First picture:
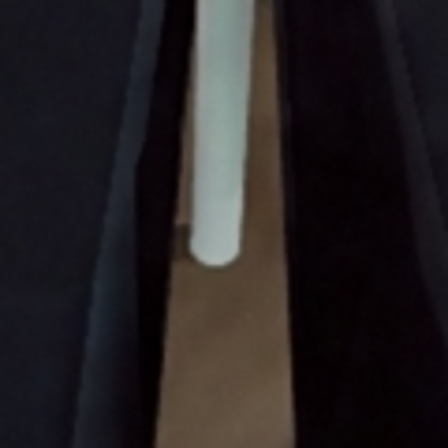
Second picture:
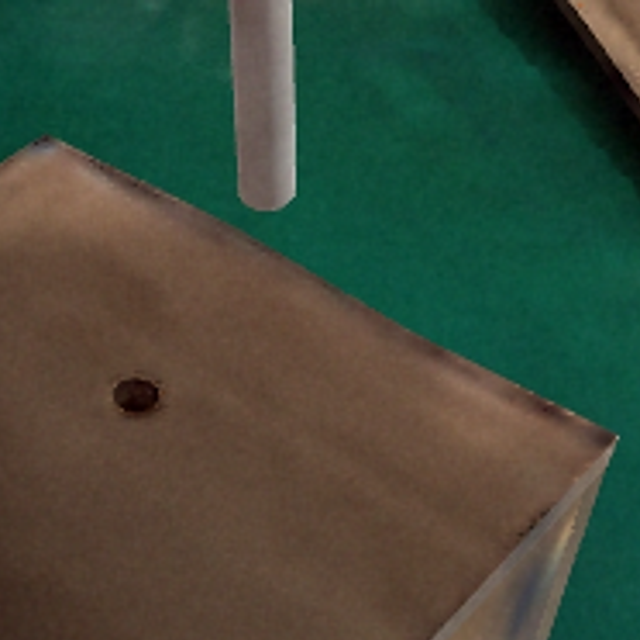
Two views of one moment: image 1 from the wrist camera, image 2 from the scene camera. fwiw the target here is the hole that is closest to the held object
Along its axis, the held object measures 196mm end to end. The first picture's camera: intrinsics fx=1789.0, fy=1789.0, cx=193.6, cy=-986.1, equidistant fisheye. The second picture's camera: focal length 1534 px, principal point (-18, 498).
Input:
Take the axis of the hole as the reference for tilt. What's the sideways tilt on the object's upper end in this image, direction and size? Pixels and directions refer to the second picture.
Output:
Left, 8°
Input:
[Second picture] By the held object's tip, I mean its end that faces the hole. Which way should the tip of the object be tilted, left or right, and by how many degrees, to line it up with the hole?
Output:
Left, 8 degrees
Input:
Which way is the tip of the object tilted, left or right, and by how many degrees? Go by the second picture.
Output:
Right, 8 degrees
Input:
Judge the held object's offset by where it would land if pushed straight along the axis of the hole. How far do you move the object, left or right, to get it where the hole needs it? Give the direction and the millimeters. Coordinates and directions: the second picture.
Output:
10.0 mm left
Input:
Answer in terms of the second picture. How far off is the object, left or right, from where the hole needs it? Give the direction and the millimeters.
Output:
10.0 mm right
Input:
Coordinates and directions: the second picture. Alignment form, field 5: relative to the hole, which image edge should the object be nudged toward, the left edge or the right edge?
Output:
Left edge
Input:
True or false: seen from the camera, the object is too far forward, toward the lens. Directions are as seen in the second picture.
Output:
False
